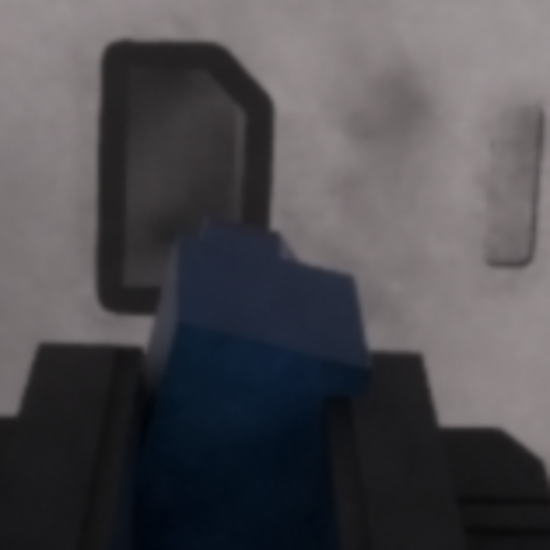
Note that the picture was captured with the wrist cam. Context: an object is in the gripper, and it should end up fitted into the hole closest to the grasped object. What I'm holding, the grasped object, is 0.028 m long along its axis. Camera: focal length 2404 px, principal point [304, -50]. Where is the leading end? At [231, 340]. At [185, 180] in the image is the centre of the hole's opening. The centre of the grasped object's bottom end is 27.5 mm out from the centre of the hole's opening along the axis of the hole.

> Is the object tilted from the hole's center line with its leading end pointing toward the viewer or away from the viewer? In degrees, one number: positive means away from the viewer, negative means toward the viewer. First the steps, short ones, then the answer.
If it were straight, the object would be seen about 21° from end-on
It's seen about 21° from end-on
Its tail end leans 21 - 21 = 0°
So: 0

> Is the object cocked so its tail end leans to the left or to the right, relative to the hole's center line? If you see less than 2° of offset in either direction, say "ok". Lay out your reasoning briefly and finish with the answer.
Leading end at [231, 340]
20 mm back along its center line: [229, 451]
If it were straight, that would be at [250, 453]
The difference has a component of 20.4 px to the left
At about 15.6 px/mm, that's 20.4 / 15.6 = 1.3 mm
Its tail end leans asin(1.3 / 20) = 4° that way, so its leading end points to the right
So: left

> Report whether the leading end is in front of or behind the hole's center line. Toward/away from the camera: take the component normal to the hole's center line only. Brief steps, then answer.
Leading end at [231, 340], hole at [185, 180]
Gap along the axis ≈ 27.5 mm
Pushed straight in, it lands at [210, 220]
Its miss has a component of 44.4 px away from the viewer
Scale that way ≈ 11.47 px/mm
Offset = 44.4 / 11.47 = 3.9 mm
So: behind

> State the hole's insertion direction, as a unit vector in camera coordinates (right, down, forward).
[-0.09, -0.21, 0.97]

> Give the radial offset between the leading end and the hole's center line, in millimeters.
4.2 mm
